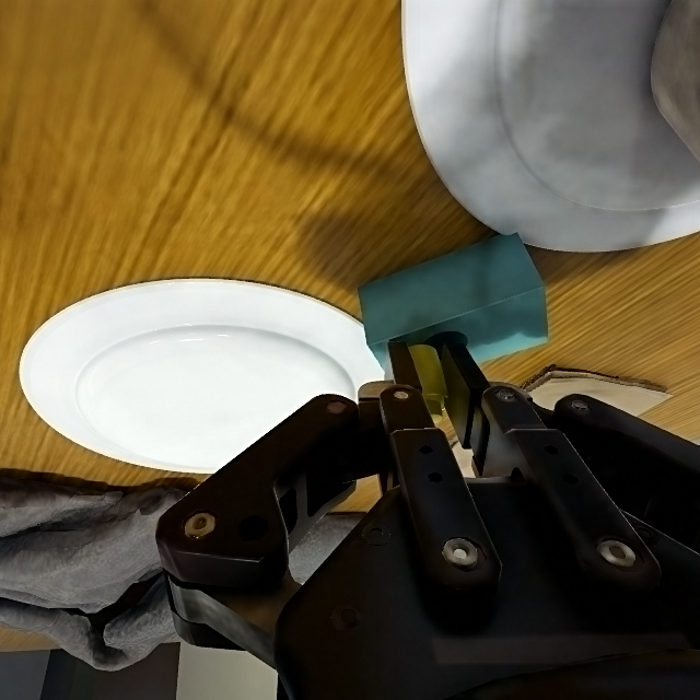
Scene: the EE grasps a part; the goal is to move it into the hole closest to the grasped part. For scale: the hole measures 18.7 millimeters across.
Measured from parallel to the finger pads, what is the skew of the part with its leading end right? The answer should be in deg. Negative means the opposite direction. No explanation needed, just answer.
-4
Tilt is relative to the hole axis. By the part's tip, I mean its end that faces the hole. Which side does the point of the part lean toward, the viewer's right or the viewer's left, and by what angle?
The viewer's right, 3°
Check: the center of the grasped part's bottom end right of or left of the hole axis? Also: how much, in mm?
10.9 mm left
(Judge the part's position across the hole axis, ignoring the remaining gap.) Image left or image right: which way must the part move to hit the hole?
Image right
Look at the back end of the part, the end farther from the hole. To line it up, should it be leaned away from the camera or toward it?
Toward it
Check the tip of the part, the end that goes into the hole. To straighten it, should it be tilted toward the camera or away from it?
Away from it
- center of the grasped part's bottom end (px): x=416, y=355
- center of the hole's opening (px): x=444, y=346
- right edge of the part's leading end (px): x=436, y=350
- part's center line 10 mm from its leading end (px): x=421, y=377
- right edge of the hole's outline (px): x=467, y=339
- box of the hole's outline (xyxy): [420, 331, 467, 360]
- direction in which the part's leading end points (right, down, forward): [-0.08, -0.84, 0.53]
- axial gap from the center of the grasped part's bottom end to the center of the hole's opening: 2.8 mm
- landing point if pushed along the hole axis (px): x=415, y=349
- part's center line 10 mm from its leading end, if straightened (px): x=422, y=376
